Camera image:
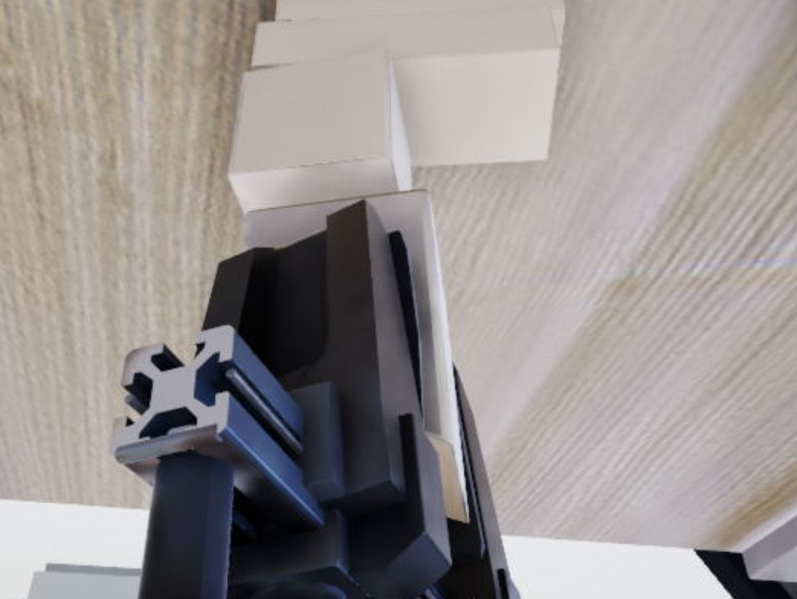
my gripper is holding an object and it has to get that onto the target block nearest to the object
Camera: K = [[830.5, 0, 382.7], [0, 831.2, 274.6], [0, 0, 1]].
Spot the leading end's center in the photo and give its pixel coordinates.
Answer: (350, 259)

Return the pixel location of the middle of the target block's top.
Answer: (326, 223)

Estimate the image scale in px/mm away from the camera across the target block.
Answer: 3.7

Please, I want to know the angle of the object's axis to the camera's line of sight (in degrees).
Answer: 48.8 deg

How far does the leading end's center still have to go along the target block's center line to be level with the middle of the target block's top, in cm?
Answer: 1.16 cm

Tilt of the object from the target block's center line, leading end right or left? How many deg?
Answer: left, 1.2 deg

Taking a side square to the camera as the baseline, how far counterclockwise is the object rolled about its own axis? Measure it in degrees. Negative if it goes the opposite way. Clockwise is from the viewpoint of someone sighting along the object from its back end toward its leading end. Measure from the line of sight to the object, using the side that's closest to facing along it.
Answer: 9.7

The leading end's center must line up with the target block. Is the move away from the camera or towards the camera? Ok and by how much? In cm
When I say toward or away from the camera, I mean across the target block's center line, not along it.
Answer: away, 0.39 cm

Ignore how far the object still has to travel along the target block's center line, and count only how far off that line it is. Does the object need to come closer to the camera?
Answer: No.

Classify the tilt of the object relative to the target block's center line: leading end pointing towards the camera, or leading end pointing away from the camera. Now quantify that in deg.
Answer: away, 1.4 deg

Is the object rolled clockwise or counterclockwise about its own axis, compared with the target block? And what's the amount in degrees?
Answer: clockwise, 0.6 deg

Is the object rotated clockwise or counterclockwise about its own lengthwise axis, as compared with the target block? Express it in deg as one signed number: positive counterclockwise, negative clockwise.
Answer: -0.6

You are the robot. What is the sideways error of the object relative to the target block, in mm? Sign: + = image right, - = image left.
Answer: +4.3 mm

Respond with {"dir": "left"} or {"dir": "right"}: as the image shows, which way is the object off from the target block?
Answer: {"dir": "right"}

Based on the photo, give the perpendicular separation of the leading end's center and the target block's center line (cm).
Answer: 0.59 cm
